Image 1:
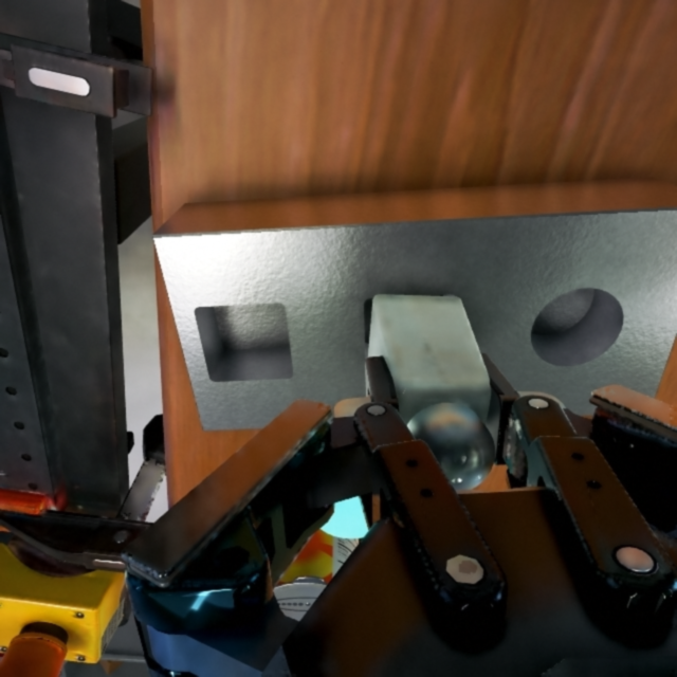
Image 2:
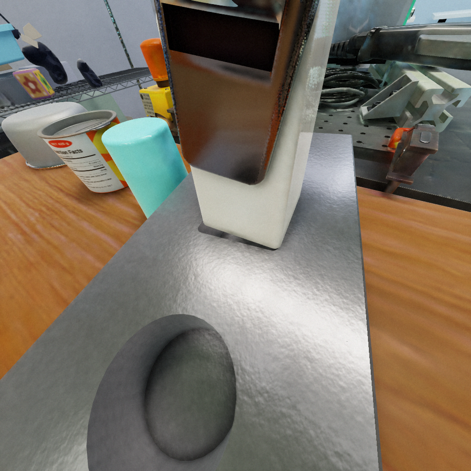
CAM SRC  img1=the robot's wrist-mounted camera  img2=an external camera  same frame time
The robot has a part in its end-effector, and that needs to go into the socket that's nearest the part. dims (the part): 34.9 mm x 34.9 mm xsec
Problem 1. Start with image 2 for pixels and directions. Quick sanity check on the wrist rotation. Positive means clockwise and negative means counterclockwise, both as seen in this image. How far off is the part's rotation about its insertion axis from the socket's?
6°
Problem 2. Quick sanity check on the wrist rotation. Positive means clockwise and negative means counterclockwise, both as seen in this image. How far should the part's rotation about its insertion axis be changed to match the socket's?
-6°
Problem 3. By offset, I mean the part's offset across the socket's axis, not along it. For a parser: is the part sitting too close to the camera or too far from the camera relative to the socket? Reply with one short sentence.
It is too close to the camera.
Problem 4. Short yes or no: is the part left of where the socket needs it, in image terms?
No
